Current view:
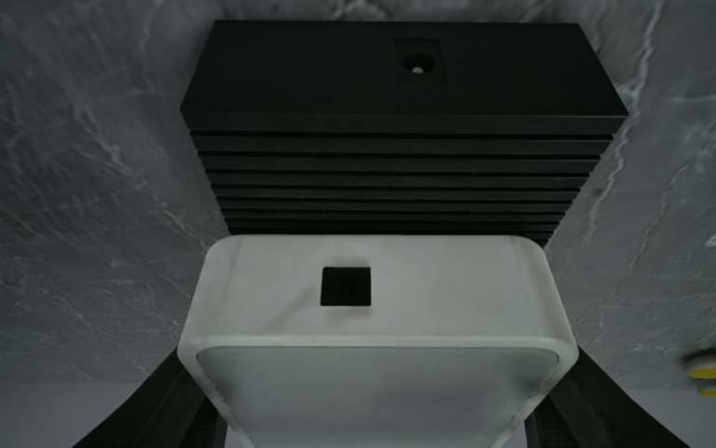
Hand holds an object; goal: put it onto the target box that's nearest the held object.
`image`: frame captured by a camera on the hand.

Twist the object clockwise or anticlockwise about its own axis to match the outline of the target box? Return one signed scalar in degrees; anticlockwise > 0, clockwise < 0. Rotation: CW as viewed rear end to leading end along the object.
-1
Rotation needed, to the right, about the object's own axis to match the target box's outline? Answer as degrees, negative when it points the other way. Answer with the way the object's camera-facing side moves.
1
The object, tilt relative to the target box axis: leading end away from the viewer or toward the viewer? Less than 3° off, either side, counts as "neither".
away
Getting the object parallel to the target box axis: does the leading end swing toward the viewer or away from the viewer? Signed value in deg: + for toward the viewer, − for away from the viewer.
5
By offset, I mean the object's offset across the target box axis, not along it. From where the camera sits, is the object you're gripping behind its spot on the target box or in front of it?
Behind
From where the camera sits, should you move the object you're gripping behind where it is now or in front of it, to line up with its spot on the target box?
In front
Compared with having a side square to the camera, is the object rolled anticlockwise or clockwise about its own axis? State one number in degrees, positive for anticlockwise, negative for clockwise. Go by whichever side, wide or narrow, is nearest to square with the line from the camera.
-1
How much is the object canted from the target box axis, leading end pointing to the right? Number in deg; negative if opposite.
0
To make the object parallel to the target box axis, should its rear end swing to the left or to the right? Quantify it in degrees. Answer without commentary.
0°
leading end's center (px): (371, 347)
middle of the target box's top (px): (381, 316)
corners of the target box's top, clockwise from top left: (174, 109), (634, 114), (455, 390), (290, 388)
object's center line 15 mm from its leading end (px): (372, 402)
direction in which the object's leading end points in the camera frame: [0.01, -0.75, 0.66]
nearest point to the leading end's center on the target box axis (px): (381, 338)
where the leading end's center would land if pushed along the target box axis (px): (371, 326)
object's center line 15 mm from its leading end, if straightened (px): (371, 403)
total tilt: 5°
